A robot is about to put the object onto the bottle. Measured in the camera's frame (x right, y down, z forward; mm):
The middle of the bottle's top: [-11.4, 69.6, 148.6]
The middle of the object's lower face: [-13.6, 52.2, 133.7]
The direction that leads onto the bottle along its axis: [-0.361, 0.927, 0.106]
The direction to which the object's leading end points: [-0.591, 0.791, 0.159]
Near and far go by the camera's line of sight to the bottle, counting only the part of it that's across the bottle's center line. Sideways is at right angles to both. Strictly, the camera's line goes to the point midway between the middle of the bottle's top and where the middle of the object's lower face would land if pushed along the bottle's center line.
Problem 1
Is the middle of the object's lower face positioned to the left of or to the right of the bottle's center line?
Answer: Left

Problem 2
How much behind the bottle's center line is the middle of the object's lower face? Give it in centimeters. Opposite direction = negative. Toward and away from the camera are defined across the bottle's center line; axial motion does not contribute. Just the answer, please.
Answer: -1.38

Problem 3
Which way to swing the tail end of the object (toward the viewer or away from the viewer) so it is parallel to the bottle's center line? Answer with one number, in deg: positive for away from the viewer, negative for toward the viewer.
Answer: 2.2

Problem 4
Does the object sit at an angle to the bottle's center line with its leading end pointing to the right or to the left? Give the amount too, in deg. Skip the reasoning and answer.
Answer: 15.5° left
